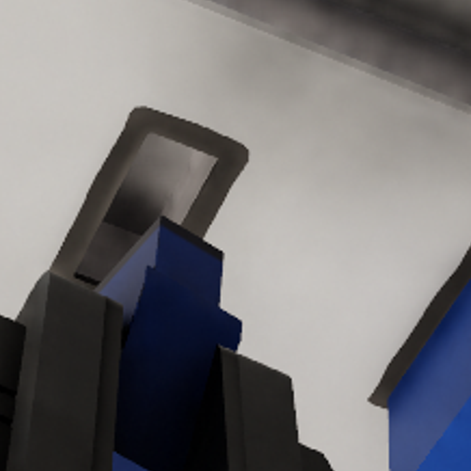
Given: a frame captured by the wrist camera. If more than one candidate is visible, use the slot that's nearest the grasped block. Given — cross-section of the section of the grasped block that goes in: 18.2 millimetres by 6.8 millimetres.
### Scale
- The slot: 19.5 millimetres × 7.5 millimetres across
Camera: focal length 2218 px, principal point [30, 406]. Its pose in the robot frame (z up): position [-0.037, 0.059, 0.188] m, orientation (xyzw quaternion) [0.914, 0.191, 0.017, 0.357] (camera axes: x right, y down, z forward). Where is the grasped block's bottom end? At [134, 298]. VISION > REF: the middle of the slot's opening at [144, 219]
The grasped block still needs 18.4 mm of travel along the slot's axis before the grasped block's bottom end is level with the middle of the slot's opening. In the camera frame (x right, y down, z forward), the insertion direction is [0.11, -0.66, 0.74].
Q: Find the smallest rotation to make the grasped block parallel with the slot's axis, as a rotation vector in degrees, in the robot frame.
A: [0, 1, 0]

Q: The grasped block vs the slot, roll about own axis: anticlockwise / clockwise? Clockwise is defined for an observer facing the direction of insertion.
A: clockwise

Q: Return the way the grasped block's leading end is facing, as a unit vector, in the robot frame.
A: [0.01, 0.01, -1.00]

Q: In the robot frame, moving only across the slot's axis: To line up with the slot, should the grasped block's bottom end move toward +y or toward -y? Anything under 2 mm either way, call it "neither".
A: -y

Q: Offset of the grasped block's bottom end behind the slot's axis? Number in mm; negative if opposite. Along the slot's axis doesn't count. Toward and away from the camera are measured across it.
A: -5

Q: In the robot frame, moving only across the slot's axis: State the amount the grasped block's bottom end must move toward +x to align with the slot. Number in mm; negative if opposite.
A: 2
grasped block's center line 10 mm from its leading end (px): [124, 370]
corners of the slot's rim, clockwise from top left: [148, 130], [221, 158], [140, 303], [70, 277]
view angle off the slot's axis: 36.7 deg
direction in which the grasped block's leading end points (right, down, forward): [0.12, -0.66, 0.74]
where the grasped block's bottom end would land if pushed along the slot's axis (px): [148, 178]
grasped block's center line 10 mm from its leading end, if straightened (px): [126, 370]
